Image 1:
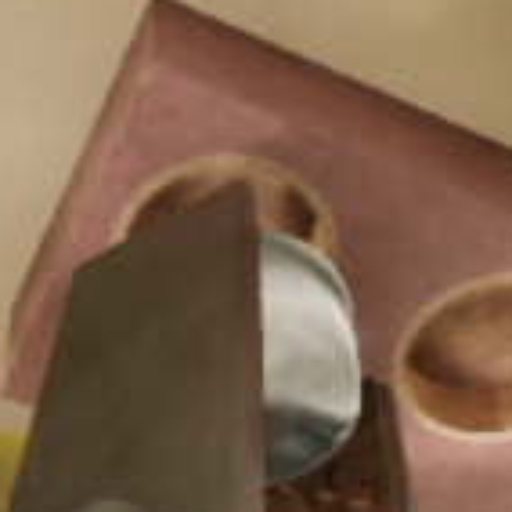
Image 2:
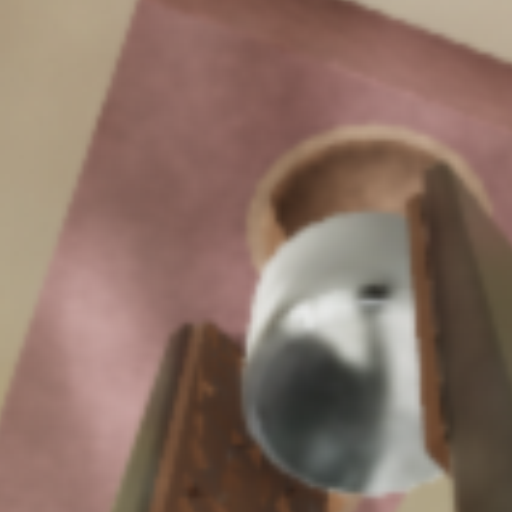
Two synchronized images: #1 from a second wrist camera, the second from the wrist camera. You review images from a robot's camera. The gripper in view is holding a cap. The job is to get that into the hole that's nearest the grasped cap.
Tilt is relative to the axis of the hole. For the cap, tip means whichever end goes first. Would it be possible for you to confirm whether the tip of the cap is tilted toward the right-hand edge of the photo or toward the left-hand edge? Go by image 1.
It is tilted toward the right-hand edge.
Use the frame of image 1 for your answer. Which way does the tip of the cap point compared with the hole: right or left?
Right
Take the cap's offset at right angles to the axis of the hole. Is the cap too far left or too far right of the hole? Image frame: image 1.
right
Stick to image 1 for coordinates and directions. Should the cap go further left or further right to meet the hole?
left
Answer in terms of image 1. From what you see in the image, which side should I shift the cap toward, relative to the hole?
The left
